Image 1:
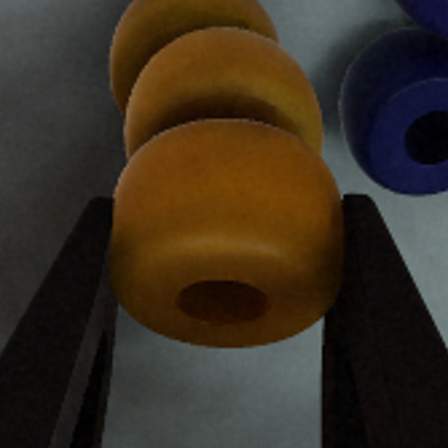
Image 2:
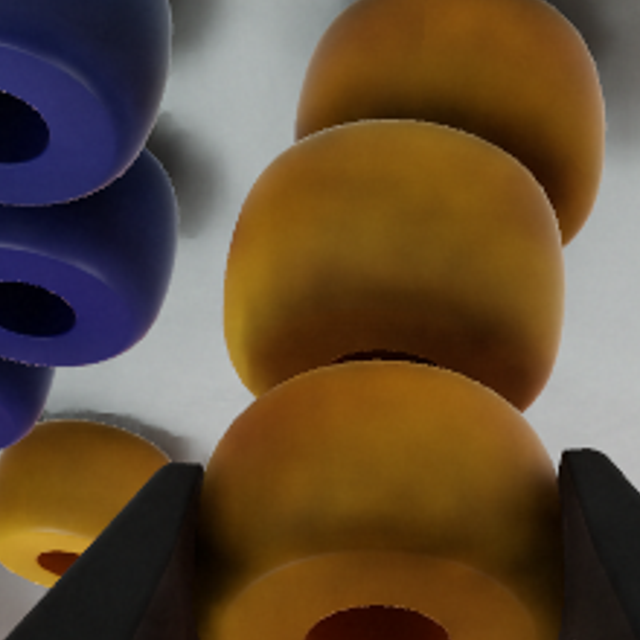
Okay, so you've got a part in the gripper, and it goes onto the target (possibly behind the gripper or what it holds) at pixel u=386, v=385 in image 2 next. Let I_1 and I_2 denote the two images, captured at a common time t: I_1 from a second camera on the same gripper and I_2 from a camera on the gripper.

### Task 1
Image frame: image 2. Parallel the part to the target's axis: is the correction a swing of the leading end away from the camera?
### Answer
no
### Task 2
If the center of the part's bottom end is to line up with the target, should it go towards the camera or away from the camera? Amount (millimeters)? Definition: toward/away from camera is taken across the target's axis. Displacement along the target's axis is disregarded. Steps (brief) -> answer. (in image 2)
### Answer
Image 2: leading end at [381, 466], target at [386, 385]
Image 1: leading end at [229, 179], target at [226, 166]
Let g be the gap along the axis, d the offset away from image 2's camera, and s the offset to the right in image 2
s ≈ 0.2 mm
In image 2 it looks 6.5 mm out along the axis: 0.87 g + 0.5 d = 6.5
In image 1 it looks 1.7 mm out along the axis: 0.56 g - 0.81 d - 0.14 s = 1.7
Solving: g = 6.2 mm, d = 2.2 mm
Answer: towards, 2.2 mm
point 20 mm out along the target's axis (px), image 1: [234, 262]
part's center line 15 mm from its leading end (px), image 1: [224, 279]
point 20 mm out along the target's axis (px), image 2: [365, 615]
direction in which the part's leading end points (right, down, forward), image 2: [0.06, -0.55, 0.84]
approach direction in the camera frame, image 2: [0.11, -0.76, 0.64]
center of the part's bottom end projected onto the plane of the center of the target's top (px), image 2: [387, 398]
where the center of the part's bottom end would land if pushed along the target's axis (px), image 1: [226, 152]
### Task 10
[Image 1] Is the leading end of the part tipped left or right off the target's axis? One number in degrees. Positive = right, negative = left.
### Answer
6
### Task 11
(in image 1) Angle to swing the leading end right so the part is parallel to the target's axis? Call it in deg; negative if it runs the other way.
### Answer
-6
